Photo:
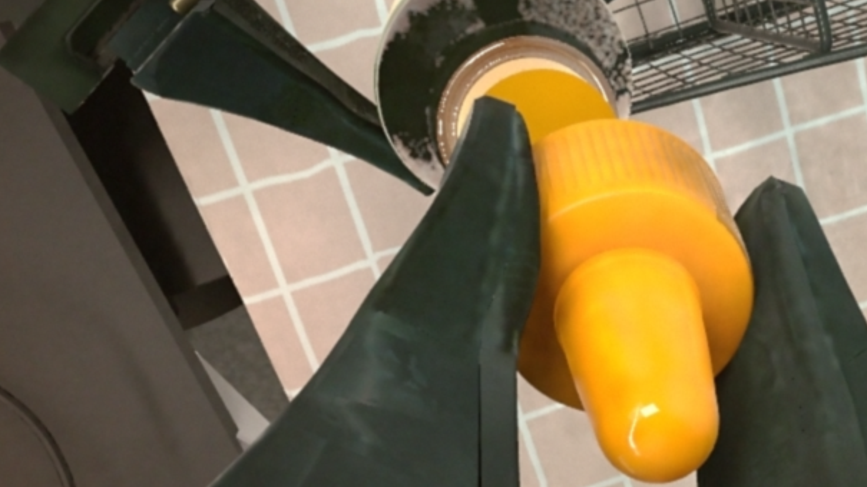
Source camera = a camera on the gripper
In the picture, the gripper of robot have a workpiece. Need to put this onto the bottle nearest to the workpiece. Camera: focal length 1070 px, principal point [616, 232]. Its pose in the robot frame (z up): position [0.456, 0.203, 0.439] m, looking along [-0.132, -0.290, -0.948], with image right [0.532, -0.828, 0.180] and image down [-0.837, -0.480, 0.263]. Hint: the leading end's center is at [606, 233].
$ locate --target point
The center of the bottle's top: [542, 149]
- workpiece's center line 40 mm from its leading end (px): [652, 416]
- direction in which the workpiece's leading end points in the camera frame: [-0.12, -0.44, 0.89]

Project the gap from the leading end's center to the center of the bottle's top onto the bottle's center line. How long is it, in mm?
Unclear from nearly end-on: roughly 22 to 39 mm. A side view would help.
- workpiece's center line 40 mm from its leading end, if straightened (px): [680, 347]
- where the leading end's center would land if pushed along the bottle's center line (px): [570, 177]

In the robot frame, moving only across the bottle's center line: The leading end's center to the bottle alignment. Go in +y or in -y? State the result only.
+y

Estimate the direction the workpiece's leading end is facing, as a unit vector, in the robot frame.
[0.18, 0.05, -0.98]

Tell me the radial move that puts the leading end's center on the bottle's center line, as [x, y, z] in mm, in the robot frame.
[1.5, 6.1, 0.0]

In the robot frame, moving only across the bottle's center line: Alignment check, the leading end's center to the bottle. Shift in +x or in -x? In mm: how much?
+x, 1.5 mm

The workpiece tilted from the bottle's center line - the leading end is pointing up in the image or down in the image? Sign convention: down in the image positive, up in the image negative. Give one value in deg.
-10

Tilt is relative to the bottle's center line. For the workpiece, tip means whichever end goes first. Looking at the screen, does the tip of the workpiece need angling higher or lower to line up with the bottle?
Lower

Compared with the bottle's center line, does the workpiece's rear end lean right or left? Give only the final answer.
left

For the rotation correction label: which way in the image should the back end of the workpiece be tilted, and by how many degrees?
Right, 3°

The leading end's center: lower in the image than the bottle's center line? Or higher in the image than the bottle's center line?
lower
